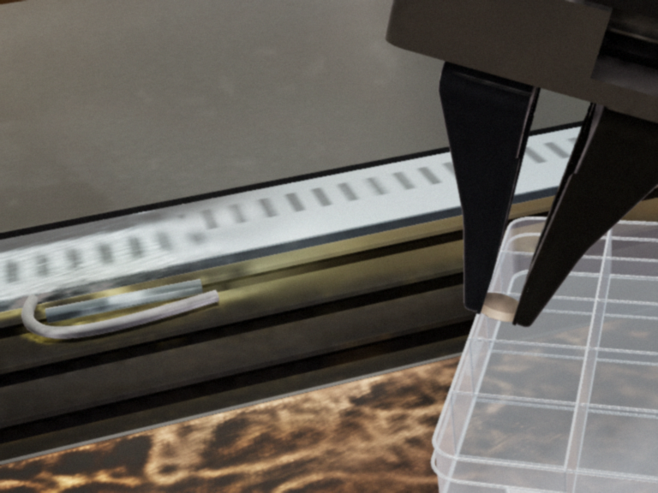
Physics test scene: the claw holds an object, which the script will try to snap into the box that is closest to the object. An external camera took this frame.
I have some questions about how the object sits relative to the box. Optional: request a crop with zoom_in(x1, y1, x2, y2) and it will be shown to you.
zoom_in(310, 163, 640, 493)
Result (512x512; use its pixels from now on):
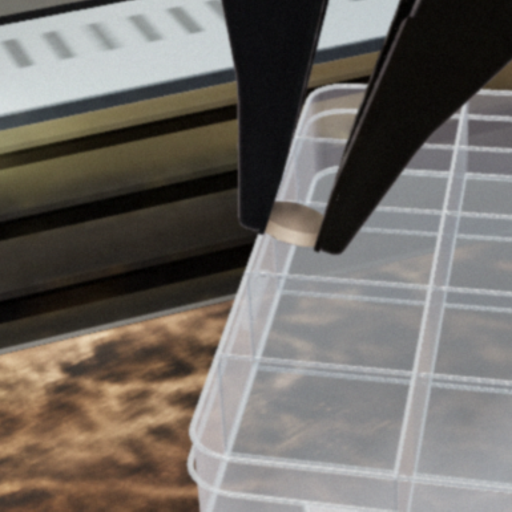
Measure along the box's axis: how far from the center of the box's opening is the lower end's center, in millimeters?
2.2 mm
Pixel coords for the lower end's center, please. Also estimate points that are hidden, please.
[290, 235]
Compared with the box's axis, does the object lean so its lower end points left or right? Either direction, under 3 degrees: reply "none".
Left
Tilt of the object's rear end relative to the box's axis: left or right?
Right
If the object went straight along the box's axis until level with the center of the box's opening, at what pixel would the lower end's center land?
[291, 246]
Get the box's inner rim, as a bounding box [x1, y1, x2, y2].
[249, 203, 441, 285]
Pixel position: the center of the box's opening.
[347, 242]
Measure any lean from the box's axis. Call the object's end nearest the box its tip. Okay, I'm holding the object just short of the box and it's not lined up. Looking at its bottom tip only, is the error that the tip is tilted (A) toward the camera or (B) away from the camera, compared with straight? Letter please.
A
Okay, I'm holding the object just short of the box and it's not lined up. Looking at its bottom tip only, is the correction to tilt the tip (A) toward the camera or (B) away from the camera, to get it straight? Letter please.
B
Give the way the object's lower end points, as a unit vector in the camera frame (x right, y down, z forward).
[-0.20, 0.91, 0.37]
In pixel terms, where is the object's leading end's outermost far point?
[289, 221]
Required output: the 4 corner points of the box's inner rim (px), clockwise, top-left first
[273, 203], [441, 213], [428, 285], [249, 271]
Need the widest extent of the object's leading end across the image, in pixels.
69
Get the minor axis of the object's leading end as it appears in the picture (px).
27
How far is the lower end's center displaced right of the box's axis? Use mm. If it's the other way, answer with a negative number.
-9.7
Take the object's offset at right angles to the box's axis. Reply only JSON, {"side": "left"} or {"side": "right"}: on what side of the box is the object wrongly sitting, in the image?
{"side": "left"}
